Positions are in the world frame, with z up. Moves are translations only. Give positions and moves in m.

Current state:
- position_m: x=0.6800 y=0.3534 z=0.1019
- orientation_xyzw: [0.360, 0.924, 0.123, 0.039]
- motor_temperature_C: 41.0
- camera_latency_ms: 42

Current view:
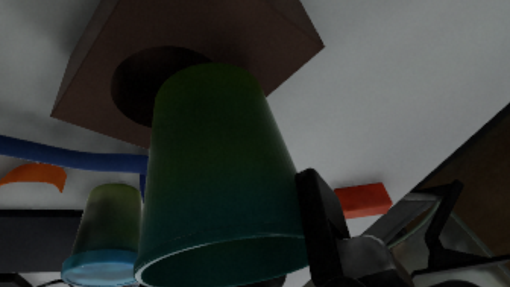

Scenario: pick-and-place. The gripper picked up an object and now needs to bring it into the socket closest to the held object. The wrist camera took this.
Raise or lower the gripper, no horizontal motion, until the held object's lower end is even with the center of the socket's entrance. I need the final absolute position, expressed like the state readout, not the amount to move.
x=0.6800 y=0.3534 z=0.0927

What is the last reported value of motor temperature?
41.0 C
